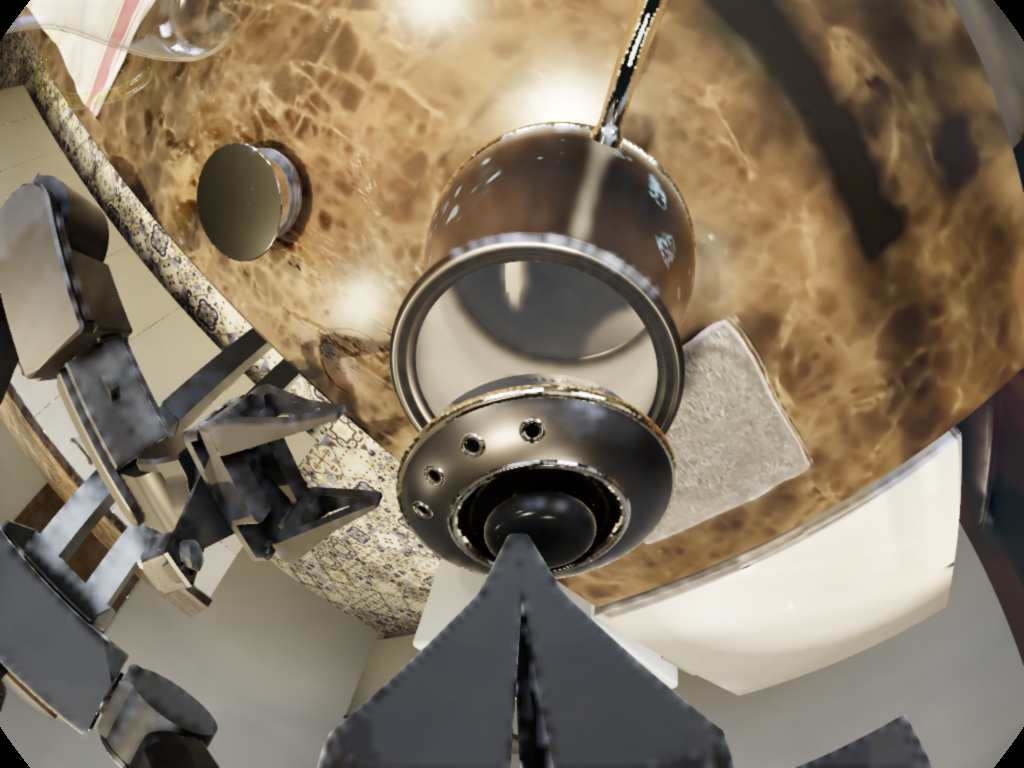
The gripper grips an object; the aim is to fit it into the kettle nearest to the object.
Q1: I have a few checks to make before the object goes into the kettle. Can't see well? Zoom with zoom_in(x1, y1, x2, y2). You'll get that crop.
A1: zoom_in(280, 180, 760, 660)
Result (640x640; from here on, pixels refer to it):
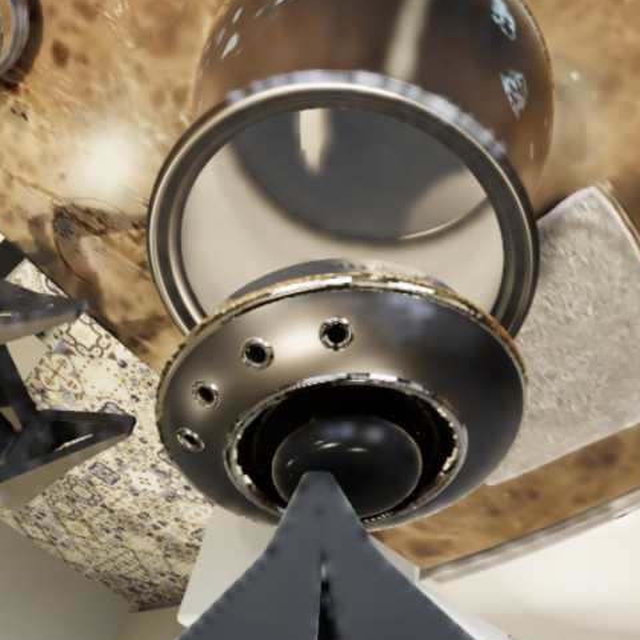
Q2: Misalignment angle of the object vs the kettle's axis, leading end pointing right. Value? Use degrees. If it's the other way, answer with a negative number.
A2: -10
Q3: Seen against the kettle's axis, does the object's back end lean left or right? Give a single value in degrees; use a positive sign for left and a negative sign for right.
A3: -10
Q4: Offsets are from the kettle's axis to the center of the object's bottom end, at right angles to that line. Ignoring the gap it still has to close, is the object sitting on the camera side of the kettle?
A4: No
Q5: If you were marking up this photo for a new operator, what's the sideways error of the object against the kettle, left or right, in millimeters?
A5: Right, 6.2 mm
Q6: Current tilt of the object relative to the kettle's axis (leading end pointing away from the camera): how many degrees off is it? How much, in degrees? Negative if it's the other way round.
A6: +2
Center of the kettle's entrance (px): (334, 279)
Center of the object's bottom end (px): (341, 387)
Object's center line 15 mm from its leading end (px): (344, 437)
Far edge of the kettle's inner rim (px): (311, 407)
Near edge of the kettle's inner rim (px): (366, 95)
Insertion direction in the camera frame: [0.17, -0.54, 0.83]
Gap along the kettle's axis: 12.2 mm
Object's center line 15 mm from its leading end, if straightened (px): (332, 436)
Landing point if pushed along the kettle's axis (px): (347, 352)
